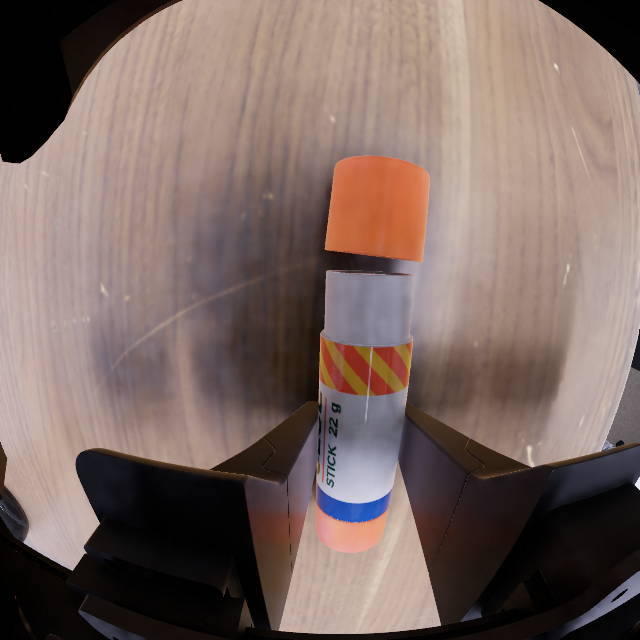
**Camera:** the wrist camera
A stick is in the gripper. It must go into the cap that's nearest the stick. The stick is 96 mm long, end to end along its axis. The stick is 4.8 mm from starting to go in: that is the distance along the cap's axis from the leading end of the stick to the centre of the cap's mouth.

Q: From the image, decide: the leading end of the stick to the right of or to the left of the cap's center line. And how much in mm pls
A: left, 0.4 mm
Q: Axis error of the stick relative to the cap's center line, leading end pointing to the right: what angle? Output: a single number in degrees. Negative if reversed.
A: -5
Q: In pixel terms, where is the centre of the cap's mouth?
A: x=373, y=255
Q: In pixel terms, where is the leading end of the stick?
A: x=370, y=272
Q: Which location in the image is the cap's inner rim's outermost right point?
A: x=418, y=261
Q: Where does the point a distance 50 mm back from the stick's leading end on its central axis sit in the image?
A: x=359, y=431
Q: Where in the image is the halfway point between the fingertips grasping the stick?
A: x=351, y=416
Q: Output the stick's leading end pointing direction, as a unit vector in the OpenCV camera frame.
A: [0.03, -0.98, -0.19]
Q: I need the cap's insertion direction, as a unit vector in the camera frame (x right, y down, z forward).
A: [0.11, -0.97, -0.20]
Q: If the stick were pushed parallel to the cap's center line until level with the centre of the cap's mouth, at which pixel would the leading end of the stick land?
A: x=372, y=255
